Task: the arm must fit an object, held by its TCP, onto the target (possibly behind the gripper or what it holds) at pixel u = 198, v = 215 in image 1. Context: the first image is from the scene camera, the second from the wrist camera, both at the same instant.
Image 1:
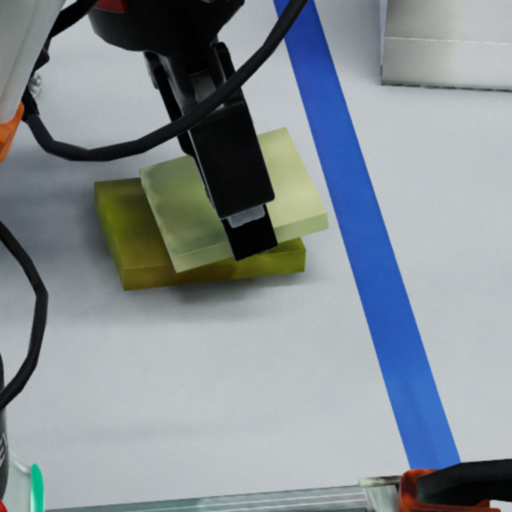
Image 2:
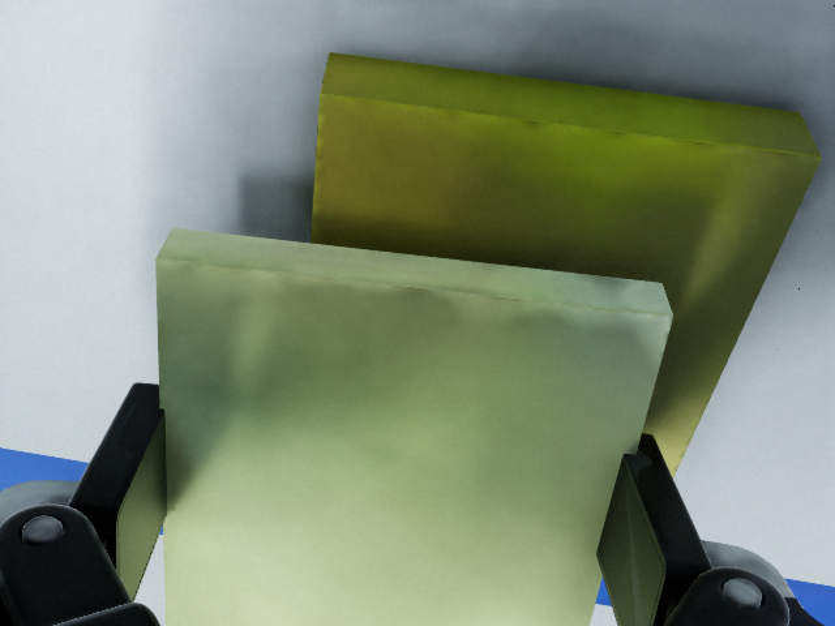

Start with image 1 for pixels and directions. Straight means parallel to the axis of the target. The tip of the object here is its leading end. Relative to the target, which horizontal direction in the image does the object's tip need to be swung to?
Left

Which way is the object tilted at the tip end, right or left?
Right

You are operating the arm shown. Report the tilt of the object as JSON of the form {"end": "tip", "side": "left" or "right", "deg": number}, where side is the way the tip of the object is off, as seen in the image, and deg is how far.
{"end": "tip", "side": "right", "deg": 11}

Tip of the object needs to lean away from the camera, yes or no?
No

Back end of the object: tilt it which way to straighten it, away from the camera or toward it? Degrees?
Away from the camera, 3°

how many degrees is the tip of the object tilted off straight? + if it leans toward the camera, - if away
-3°

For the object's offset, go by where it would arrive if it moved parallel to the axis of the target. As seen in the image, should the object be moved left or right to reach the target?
Left

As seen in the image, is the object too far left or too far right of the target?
Too far right

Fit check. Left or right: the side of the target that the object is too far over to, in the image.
Right

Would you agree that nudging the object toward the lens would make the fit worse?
Yes

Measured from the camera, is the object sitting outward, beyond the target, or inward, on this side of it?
Inward
